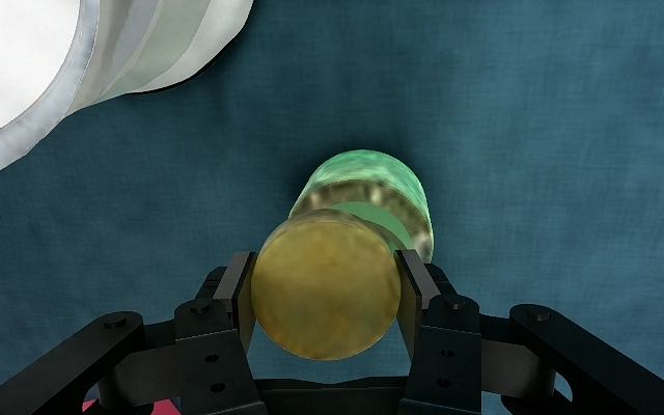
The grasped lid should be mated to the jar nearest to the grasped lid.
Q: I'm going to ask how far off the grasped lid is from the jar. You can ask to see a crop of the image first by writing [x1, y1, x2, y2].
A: [170, 135, 450, 415]
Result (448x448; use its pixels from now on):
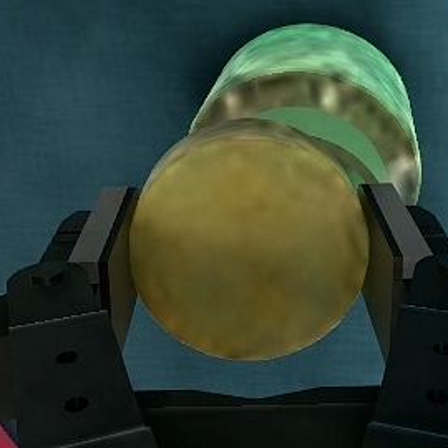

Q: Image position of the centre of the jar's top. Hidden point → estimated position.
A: (292, 216)

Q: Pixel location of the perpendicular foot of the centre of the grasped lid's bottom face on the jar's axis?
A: (288, 240)

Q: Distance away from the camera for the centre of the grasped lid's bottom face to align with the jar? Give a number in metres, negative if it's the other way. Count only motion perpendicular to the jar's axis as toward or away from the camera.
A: 0.0015

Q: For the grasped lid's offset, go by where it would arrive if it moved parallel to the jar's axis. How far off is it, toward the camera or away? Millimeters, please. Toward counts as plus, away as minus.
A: +1.5 mm

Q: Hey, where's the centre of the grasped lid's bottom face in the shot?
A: (248, 225)

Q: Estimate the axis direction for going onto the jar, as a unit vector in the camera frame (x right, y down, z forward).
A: [0.14, -0.44, 0.89]

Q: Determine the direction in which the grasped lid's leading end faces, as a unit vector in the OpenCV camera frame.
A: [-0.02, -0.24, 0.97]

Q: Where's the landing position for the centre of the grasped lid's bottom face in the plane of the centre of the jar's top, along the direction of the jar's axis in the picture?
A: (254, 202)

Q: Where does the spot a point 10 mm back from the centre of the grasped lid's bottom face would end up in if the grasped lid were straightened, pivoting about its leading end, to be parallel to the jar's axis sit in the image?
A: (241, 253)

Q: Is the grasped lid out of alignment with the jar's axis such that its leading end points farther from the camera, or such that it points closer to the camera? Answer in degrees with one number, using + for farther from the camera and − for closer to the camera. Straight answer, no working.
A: 14

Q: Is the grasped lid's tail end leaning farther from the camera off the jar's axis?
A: no

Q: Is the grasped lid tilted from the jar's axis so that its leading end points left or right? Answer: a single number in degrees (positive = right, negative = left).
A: -7

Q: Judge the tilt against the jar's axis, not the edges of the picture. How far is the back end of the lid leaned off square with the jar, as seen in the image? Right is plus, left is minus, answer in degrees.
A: 7°

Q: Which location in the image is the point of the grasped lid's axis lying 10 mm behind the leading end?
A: (248, 244)
